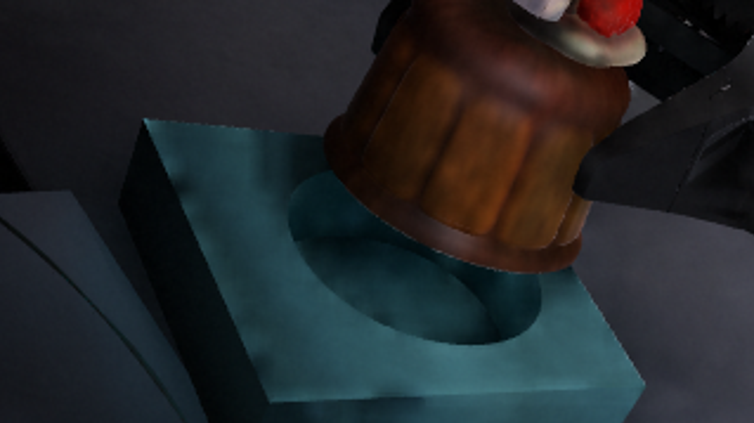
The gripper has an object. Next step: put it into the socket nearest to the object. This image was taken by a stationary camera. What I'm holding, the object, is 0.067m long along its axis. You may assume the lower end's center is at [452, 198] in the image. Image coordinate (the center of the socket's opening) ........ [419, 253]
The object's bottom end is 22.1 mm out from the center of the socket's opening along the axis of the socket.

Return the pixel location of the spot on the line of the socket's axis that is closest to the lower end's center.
[452, 185]
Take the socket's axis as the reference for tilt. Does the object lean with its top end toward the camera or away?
away
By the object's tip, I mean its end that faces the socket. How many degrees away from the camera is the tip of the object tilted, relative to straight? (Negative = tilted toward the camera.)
-8.2°
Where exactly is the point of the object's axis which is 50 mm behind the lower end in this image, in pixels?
[539, 11]
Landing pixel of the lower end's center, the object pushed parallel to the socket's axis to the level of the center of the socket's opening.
[420, 266]
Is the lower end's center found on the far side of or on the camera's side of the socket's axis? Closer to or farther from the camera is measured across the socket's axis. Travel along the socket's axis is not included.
camera's side
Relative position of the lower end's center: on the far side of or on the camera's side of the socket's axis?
camera's side
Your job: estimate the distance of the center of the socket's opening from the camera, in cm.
35.4 cm
